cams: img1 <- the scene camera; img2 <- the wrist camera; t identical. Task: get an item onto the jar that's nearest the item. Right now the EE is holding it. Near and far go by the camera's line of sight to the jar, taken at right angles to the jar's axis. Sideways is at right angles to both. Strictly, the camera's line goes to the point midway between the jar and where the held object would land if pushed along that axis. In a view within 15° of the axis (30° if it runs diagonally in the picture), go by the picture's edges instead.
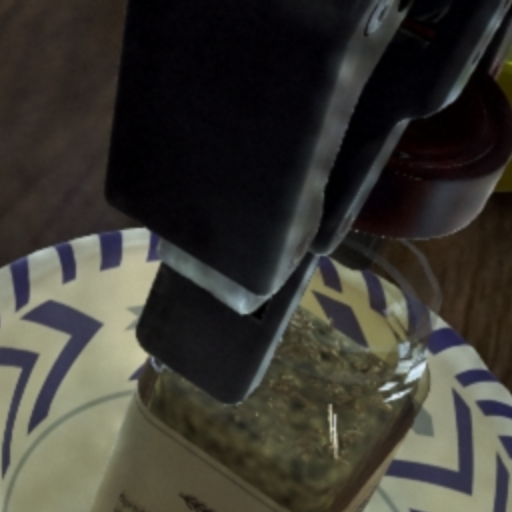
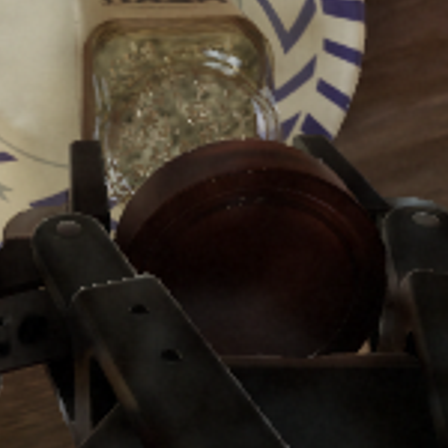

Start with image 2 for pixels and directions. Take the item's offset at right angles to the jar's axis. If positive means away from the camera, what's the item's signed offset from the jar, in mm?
+6 mm
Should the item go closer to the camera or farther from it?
Closer
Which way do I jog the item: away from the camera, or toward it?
toward
